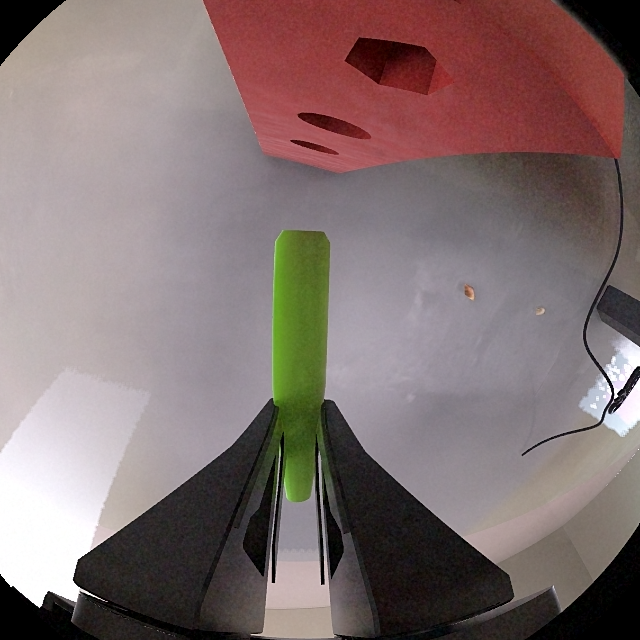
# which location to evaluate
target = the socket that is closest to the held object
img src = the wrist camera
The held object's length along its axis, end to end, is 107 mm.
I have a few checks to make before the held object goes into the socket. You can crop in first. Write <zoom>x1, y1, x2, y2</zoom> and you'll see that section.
<zoom>170, 50, 550, 430</zoom>
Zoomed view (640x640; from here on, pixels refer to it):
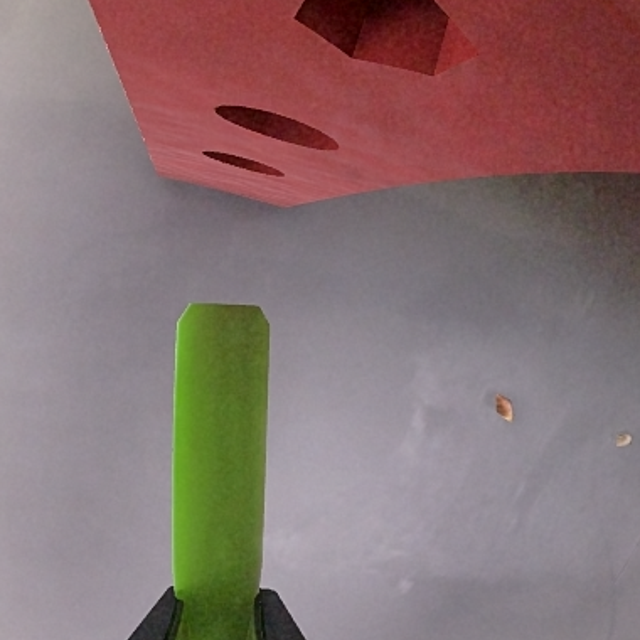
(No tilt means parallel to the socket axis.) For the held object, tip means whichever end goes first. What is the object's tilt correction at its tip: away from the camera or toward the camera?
The tip needs 8.2° toward the camera.
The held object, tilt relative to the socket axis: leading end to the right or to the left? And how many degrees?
Left, 12.6 degrees
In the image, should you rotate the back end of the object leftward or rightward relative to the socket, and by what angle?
Leftward, 12.6°
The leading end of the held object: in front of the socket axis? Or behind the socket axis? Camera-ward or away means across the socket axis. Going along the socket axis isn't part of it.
Behind
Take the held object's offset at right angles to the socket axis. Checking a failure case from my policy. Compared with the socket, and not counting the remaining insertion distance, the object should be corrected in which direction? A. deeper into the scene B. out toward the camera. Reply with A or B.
B
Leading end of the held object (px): (225, 304)
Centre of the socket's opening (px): (278, 128)
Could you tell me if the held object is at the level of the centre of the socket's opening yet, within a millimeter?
No
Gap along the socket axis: 30.6 mm
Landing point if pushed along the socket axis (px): (274, 132)
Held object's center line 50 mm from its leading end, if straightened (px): (166, 545)
